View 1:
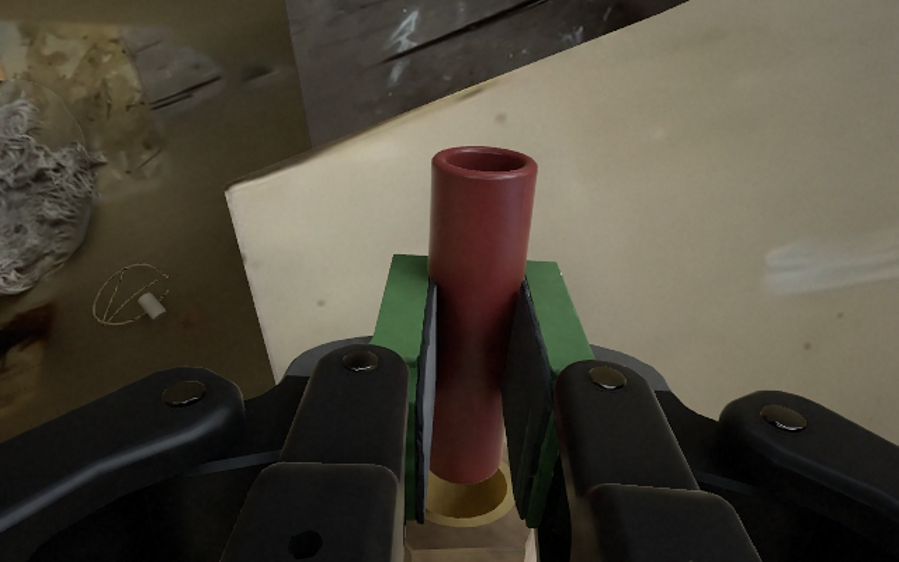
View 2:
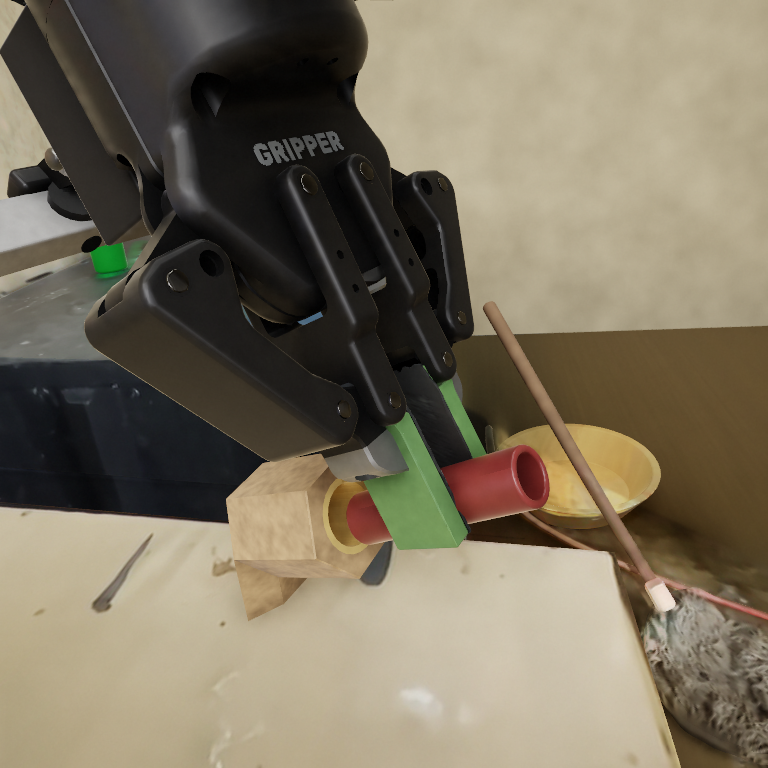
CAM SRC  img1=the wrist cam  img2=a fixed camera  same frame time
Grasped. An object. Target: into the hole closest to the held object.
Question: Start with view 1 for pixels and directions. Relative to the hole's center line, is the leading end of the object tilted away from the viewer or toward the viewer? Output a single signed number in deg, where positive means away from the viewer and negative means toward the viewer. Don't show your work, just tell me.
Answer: 8
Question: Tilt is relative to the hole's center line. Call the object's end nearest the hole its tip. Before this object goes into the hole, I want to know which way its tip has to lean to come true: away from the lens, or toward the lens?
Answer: Toward the lens
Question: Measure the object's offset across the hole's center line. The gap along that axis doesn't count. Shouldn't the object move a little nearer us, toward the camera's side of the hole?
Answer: Yes
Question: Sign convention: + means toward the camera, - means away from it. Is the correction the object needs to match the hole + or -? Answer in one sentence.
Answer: The correction is +.
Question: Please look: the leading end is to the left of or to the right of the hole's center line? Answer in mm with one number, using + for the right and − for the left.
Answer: 0.4
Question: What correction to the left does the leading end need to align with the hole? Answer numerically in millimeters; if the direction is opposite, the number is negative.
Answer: 0.4
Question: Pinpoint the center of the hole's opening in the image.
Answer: (457, 481)
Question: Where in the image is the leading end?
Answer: (461, 455)
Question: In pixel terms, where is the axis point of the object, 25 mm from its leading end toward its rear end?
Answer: (468, 362)
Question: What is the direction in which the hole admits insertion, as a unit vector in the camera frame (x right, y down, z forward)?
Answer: [-0.06, 0.94, 0.34]
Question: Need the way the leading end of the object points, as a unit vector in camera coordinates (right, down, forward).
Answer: [-0.05, 0.88, 0.47]
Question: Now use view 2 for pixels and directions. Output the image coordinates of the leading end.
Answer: (364, 518)
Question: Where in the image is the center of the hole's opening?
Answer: (351, 513)
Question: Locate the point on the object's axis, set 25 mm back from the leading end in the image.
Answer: (419, 504)
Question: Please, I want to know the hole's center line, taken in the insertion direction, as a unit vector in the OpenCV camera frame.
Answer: [-0.75, 0.18, 0.63]
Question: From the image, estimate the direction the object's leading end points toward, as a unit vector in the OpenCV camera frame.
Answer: [-0.69, 0.31, 0.65]
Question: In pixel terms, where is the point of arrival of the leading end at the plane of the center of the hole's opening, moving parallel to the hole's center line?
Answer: (352, 519)
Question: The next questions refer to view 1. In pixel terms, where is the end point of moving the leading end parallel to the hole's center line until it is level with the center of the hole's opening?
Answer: (459, 476)
